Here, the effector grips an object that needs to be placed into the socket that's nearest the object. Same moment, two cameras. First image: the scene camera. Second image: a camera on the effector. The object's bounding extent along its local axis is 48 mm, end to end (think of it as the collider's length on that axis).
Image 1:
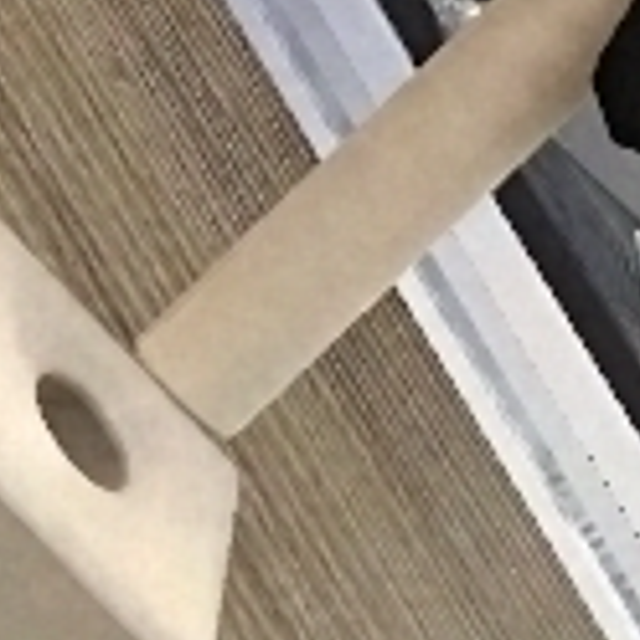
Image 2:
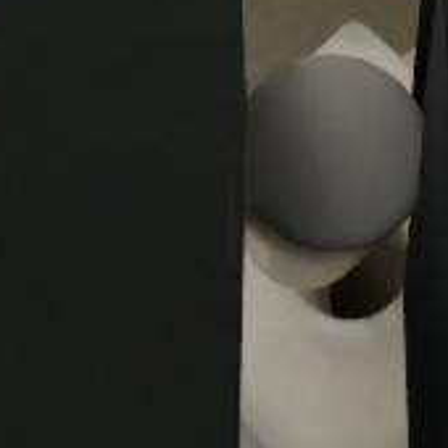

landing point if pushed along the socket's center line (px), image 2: (321, 248)
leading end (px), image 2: (302, 226)
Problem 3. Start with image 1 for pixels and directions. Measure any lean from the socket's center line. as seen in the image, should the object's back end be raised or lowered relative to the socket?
it should be lowered.
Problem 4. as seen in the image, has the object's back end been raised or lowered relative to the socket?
it's been raised.
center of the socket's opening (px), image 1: (85, 429)
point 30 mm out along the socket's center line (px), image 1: (419, 189)
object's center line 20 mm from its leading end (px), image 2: (311, 203)
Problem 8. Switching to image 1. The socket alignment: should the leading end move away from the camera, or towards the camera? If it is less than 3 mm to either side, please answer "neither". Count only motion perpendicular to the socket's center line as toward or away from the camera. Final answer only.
neither
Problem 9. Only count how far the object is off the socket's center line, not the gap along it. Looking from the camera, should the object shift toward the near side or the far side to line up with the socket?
Far side
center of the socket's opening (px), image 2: (348, 258)
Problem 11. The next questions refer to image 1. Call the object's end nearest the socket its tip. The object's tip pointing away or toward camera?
toward
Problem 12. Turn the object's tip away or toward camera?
away
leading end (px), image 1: (180, 392)
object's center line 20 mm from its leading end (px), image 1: (391, 190)
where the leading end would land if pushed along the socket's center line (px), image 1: (91, 455)
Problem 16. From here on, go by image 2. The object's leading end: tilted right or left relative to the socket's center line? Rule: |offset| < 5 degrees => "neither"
left
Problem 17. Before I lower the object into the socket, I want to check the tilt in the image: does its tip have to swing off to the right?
Yes
